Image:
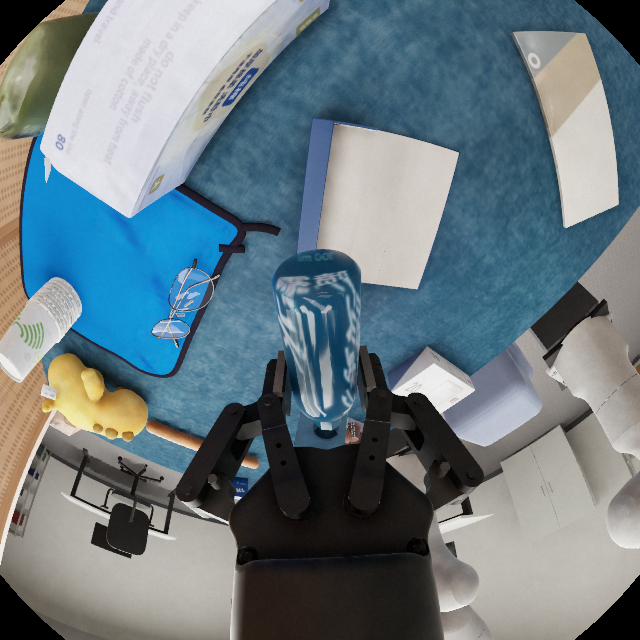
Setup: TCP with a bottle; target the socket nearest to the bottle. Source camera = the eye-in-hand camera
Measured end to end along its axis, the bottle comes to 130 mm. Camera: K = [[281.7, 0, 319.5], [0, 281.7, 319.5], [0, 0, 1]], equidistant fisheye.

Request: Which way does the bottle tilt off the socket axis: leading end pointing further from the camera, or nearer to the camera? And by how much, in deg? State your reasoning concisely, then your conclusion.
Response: Leading end at (328, 418)
50 mm back along its center line: (325, 378)
If it were straight, that would be at (333, 377)
The difference has a component of 2.0 px nearer to the camera
At about 1.2 px/mm, that's 2.0 / 1.2 = 1.7 mm
Its back end leans asin(1.7 / 50) = 2° that way, so its leading end points further from the camera
Answer: further, 2 deg
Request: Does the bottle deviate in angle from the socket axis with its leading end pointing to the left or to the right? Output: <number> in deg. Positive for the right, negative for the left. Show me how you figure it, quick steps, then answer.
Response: Leading end at (328, 418)
50 mm back along its center line: (325, 378)
If it were straight, that would be at (333, 377)
The difference has a component of 8.2 px to the left
At about 1.58 px/mm, that's 8.2 / 1.58 = 5.2 mm
Its back end leans asin(5.2 / 50) = 6° that way, so its leading end points to the right
Answer: 6
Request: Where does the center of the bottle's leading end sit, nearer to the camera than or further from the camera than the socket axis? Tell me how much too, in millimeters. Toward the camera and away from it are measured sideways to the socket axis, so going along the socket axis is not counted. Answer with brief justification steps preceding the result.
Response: Leading end at (328, 418), socket at (326, 427)
Gap along the axis ≈ 19.0 mm
Pushed straight in, it lands at (326, 430)
Its miss has a component of 3.5 px nearer to the camera
Scale that way ≈ 1.03 px/mm
Offset = 3.5 / 1.03 = 3.4 mm
Answer: nearer, 3.4 mm
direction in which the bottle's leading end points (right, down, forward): [0.06, 0.77, 0.63]
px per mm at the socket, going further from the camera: 1.0
